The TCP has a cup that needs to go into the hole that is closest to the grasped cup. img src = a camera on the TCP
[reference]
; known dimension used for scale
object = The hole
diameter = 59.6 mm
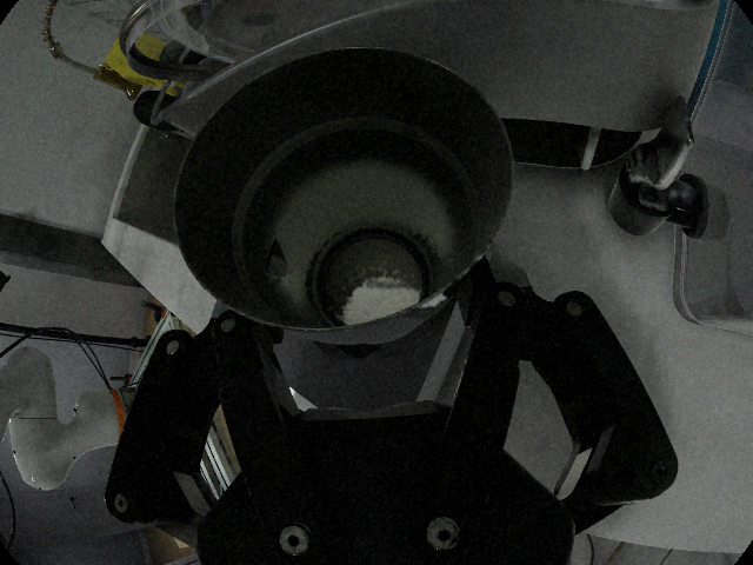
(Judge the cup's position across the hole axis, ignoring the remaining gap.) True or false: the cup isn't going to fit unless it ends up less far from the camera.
False
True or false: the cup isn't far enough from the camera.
True
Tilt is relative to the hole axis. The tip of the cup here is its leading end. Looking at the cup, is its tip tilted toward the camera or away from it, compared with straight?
away
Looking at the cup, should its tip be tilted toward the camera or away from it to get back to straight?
toward
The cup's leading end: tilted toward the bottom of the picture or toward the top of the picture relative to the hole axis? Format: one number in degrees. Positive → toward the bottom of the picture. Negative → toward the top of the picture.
12
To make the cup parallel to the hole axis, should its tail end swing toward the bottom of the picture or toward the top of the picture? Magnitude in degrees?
12° down
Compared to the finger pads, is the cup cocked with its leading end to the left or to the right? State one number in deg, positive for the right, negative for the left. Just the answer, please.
0
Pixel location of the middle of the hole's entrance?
[345, 304]
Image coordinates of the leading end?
[373, 283]
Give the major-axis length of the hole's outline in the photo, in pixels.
110
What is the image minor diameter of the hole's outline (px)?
91
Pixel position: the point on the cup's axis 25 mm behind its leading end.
[367, 266]
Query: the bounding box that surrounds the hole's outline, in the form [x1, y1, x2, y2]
[304, 250, 396, 360]
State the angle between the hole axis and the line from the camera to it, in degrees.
35
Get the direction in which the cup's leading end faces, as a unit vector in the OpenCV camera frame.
[0.08, 0.27, 0.96]
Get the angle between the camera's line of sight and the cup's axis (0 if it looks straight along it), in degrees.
16
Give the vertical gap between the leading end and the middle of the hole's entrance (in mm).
12
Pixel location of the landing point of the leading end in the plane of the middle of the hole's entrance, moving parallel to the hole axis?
[385, 287]
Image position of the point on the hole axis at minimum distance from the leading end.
[332, 302]
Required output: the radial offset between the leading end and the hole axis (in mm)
25
